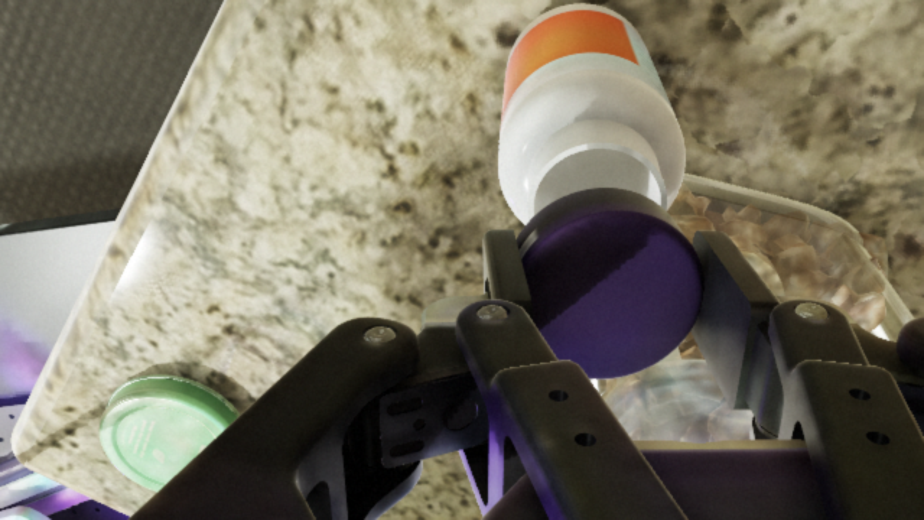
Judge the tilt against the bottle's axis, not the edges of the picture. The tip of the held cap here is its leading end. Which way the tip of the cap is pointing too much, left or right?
It points too much to the left.
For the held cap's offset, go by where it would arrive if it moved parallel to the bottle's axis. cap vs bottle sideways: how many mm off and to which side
2.1 mm, left
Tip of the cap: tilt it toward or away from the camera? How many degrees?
Toward, 3°
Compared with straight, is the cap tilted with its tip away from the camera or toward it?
It's tilted with its tip away from the camera.
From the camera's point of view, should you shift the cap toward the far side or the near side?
The near side
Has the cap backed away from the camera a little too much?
Yes
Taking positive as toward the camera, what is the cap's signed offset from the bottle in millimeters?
-2.8 mm
